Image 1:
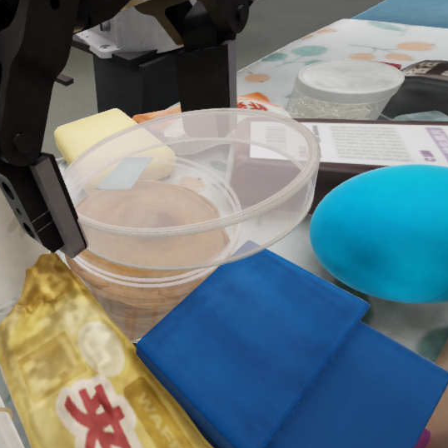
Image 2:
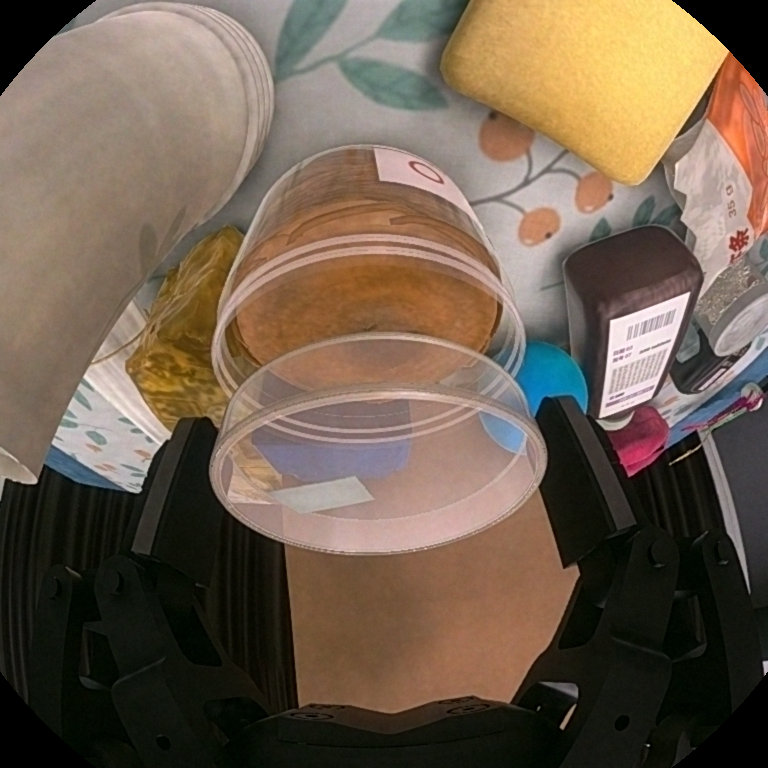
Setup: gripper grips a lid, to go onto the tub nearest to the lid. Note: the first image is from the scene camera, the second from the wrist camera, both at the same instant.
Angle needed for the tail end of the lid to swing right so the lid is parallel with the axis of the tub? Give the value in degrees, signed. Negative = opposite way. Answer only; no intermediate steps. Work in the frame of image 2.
+1
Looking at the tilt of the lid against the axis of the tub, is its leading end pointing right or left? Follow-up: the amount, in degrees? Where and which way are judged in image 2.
Right, 1°
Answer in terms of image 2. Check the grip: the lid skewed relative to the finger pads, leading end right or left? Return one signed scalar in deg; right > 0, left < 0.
0
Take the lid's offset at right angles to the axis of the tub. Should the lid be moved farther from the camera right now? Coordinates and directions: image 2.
No
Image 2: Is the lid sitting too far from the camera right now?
Yes
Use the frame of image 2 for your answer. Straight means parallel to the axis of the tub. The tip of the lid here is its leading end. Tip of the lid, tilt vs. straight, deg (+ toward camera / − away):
-14°
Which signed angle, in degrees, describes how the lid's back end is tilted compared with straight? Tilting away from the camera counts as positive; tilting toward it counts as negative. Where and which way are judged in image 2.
-14°
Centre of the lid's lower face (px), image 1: (170, 190)
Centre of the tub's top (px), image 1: (141, 204)
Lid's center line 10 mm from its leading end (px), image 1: (167, 168)
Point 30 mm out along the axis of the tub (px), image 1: (142, 147)
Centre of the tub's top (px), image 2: (370, 383)
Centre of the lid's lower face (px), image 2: (378, 460)
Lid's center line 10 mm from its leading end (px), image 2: (379, 492)
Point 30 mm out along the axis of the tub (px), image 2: (378, 499)
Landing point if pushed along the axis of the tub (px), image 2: (374, 408)
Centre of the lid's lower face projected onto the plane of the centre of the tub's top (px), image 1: (167, 218)
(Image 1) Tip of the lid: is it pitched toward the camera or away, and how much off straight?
Toward, 8°
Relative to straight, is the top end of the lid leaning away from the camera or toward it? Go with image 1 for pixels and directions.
It leans 8 degrees away from the camera.
